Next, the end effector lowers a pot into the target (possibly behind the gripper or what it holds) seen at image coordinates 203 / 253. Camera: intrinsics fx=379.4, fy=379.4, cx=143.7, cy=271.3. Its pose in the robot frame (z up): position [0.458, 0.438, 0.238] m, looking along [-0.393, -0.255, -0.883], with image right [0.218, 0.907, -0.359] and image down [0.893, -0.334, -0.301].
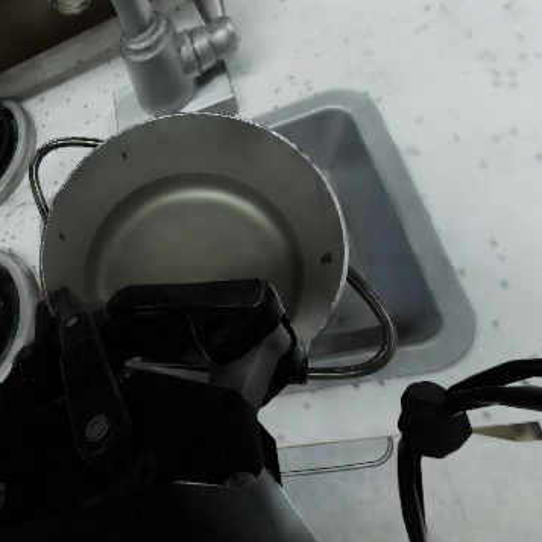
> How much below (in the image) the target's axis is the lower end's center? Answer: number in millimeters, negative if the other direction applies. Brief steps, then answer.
Lower end at (190, 277), target at (203, 253)
Gap along the axis ≈ 30.1 mm
Pushed straight in, it lands at (202, 291)
Its miss has a component of 37.1 px toward the bottom of the picture
Scale that way ≈ 1.44 px/mm
Offset = 37.1 / 1.44 = 25.8 mm
So: 25.8

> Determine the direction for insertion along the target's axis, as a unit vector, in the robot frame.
[0.00, 0.00, -1.00]

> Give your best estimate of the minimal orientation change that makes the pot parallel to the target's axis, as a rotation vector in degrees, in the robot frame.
[11, -6, 0]

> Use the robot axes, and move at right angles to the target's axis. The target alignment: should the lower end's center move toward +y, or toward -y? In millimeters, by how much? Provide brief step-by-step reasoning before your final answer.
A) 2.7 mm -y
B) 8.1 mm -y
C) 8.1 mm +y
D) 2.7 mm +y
Move to the right ≈ 2.3 mm, along [0.23, 0.97, 0.00]
Move toward the bottom of the picture ≈ -25.7 mm, along [0.97, -0.23, 0.00]
y: 2.3 × 0.97 + -25.7 × -0.23 = 8.1 mm
So: C

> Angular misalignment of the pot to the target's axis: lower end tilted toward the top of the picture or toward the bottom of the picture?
up

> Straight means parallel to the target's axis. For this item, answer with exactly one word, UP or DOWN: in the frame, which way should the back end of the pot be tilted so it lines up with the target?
UP

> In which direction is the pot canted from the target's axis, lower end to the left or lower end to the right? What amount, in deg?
12° left

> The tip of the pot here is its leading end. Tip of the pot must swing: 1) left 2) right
2

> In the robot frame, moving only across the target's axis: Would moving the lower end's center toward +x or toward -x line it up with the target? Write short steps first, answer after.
Move to the right ≈ 2.3 mm, along [0.23, 0.97, 0.00]
Move toward the bottom of the picture ≈ -25.7 mm, along [0.97, -0.23, 0.00]
x: 2.3 × 0.23 + -25.7 × 0.97 = -24.4 mm
So: -x

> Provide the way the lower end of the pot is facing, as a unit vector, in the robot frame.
[-0.10, -0.19, -0.98]
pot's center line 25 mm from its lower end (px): (188, 265)
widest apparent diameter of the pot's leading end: 182 px
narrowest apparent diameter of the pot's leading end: 174 px
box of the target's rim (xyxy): [53, 99, 451, 404]
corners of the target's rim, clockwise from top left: (53, 203), (346, 99), (451, 337), (64, 404)
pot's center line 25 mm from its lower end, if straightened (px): (178, 264)
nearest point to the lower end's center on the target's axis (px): (192, 236)
